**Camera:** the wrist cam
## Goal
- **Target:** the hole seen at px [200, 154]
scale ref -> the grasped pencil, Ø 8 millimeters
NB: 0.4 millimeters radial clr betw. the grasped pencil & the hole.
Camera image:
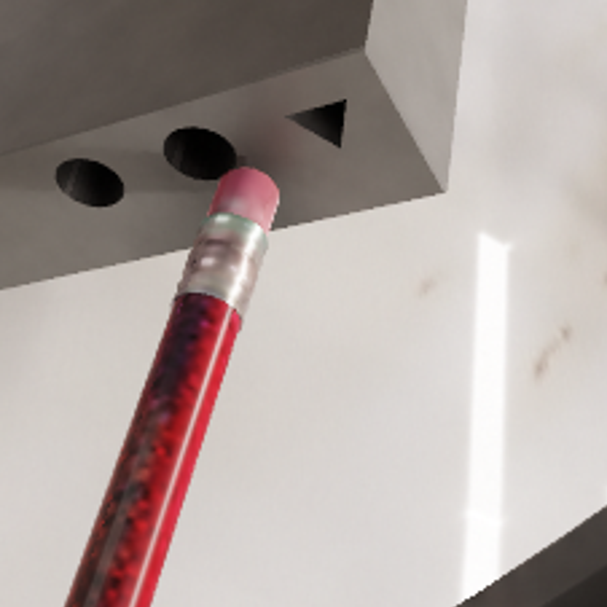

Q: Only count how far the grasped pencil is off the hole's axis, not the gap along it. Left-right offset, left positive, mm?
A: -7 mm

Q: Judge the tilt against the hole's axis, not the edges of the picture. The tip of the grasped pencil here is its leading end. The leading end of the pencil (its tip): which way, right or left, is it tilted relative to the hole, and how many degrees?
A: Right, 4°

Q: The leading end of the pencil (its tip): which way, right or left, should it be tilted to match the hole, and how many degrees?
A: Left, 4°

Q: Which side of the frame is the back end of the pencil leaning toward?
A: Left
